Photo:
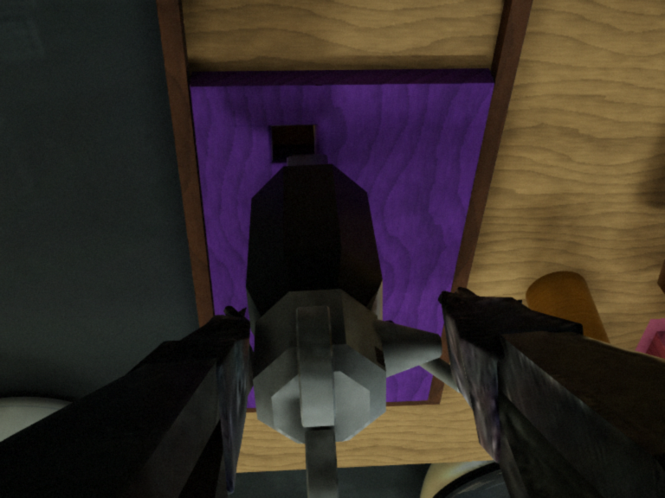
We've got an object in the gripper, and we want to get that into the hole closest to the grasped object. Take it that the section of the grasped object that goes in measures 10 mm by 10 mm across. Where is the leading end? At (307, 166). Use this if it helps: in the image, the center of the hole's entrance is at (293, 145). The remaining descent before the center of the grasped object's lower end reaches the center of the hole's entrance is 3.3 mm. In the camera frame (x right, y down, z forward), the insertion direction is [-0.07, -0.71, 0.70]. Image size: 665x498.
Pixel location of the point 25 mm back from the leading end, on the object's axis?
(310, 217)
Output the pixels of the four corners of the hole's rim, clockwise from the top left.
(270, 126), (317, 126), (316, 162), (271, 163)
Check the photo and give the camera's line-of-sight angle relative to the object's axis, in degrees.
28°
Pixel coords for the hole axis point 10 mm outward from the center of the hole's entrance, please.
(295, 170)
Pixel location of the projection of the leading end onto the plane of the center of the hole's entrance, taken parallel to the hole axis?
(307, 158)
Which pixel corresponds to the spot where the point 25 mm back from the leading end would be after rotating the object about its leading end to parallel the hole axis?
(313, 235)
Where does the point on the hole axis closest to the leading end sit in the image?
(294, 153)
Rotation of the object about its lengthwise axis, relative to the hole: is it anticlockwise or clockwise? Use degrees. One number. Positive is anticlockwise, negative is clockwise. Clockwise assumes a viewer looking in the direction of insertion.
3
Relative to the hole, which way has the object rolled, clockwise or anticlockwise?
anticlockwise
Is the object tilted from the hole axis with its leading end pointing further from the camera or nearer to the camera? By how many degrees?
further, 12°
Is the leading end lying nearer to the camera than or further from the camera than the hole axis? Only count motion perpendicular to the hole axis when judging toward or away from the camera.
further
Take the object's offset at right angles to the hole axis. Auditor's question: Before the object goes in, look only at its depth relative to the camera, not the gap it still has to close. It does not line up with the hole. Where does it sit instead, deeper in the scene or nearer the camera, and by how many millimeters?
Deeper in the scene, 4.4 mm
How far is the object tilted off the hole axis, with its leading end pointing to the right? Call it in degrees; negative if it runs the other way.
1
